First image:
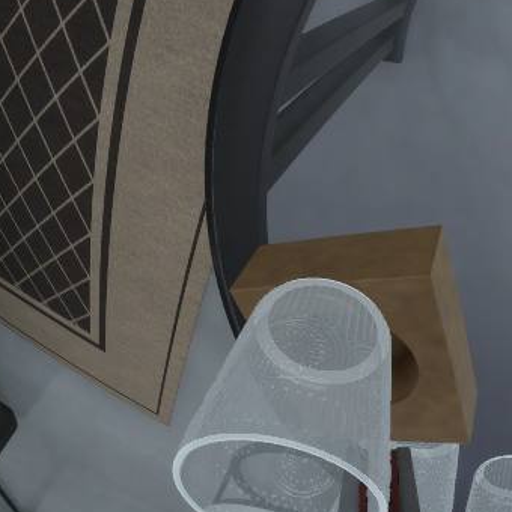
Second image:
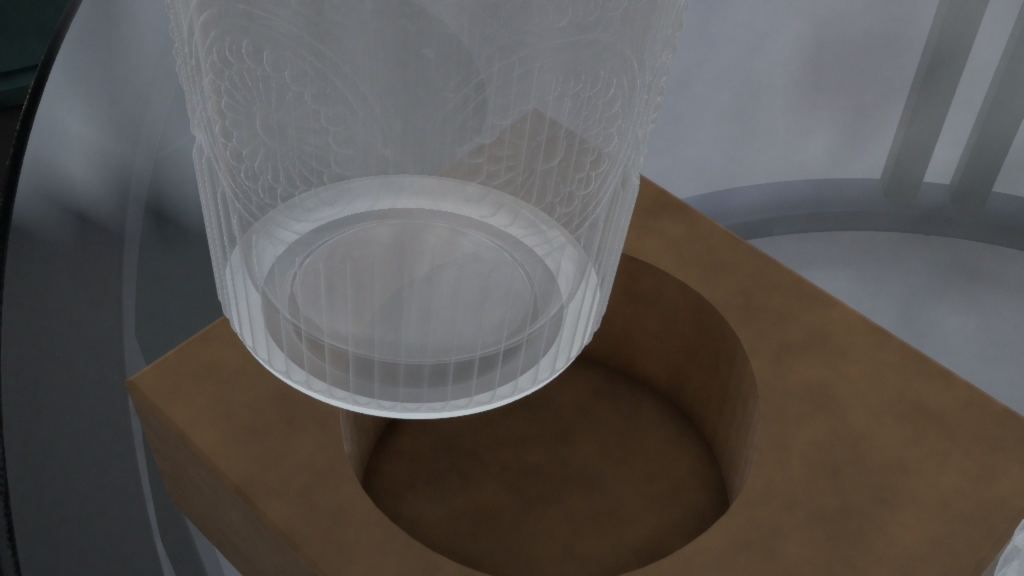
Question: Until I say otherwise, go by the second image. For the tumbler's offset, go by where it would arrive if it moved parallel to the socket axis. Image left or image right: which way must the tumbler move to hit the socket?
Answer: Image right

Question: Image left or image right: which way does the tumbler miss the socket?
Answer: Image left

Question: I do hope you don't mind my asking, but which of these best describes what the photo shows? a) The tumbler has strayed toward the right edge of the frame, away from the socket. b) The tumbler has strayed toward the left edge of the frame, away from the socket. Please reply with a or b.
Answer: b

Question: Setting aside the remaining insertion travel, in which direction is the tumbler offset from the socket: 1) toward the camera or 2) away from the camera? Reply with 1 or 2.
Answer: 2

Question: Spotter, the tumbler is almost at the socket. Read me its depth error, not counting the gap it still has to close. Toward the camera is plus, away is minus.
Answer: -18 mm

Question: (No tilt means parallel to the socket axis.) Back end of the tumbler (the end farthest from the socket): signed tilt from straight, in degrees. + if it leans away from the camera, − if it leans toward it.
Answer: 8.9°

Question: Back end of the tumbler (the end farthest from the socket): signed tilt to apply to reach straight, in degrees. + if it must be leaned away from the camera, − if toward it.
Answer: -8.9°

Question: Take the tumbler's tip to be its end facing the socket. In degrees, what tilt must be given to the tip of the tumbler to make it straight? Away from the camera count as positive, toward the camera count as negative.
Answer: +8.9°

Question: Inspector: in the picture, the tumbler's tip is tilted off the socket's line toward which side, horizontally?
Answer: Left

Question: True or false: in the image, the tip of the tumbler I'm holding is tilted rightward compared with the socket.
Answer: False
